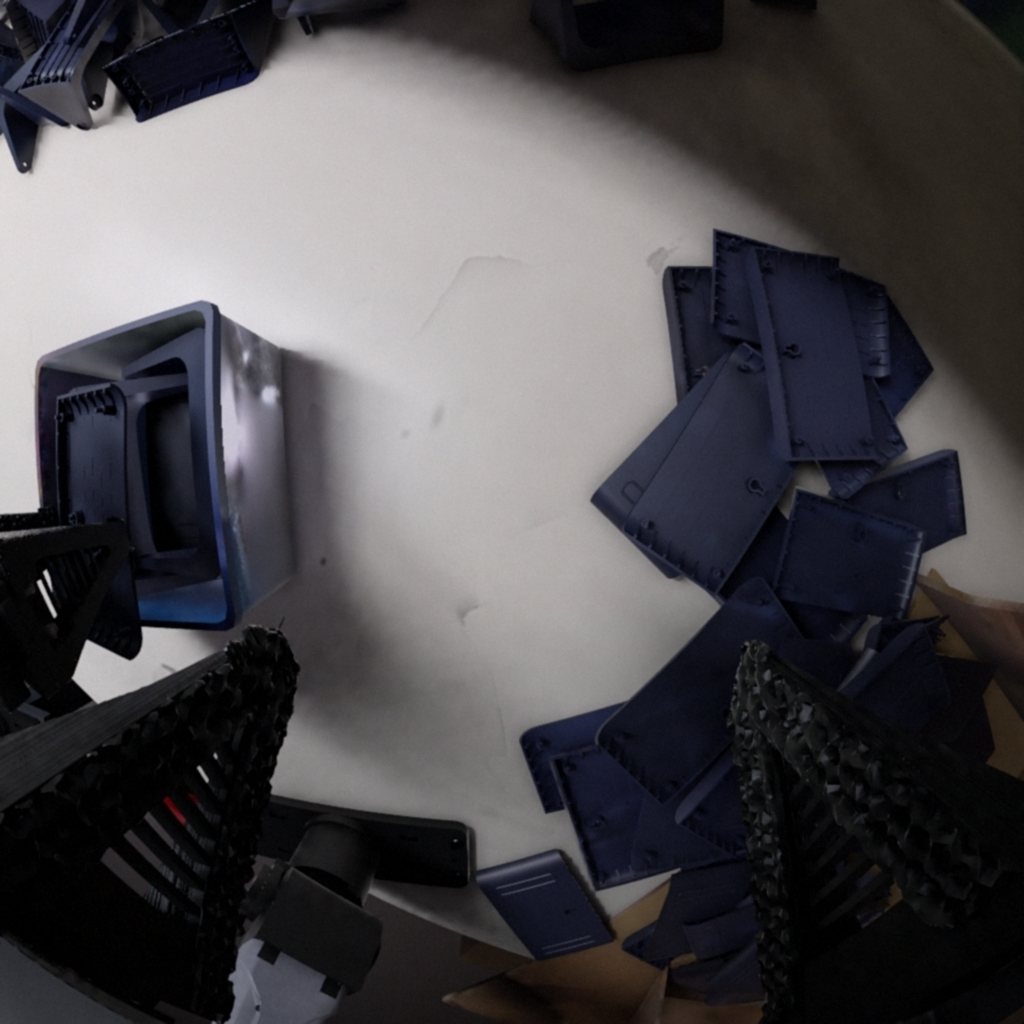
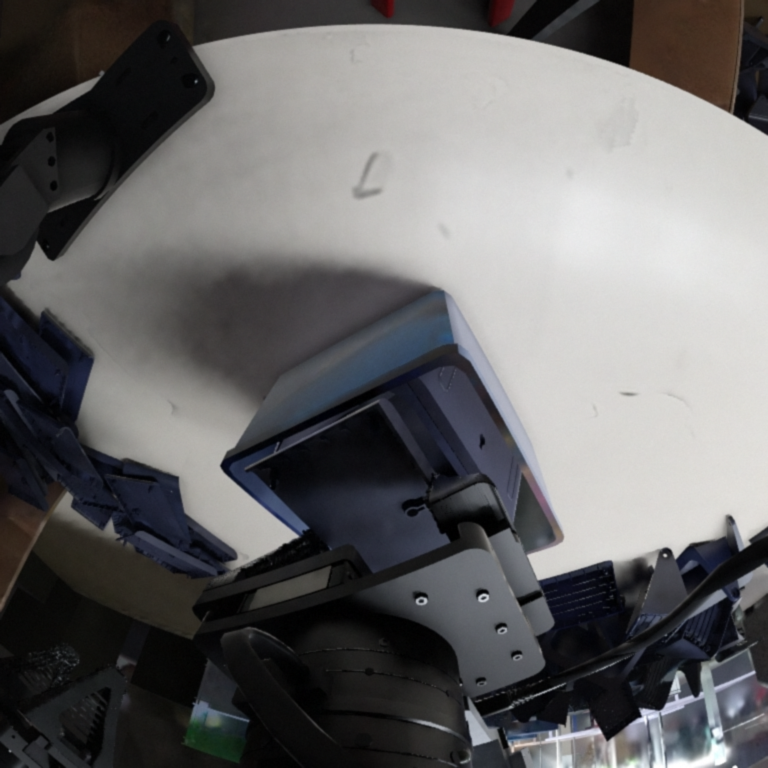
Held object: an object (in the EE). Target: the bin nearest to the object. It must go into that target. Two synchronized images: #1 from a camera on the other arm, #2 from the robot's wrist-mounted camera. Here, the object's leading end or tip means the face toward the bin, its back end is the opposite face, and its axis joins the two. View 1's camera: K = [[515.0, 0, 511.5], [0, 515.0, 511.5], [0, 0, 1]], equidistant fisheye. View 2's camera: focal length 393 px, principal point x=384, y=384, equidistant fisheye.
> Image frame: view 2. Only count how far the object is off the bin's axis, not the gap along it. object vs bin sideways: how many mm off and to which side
12.5 mm, left
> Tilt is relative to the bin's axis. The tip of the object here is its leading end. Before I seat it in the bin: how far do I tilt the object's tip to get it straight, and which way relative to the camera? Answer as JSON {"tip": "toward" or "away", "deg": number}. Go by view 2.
{"tip": "toward", "deg": 8.1}
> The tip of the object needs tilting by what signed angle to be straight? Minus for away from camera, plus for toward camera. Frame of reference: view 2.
+8.1°
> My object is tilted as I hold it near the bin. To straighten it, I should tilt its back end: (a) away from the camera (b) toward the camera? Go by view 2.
a
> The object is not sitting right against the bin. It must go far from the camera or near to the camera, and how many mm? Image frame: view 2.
Far from the camera, by 17.9 mm.
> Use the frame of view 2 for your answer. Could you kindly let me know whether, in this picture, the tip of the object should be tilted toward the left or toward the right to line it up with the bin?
The tip should be tilted toward the right.
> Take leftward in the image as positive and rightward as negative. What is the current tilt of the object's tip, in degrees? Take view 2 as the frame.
11.8°
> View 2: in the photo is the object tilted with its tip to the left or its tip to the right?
left
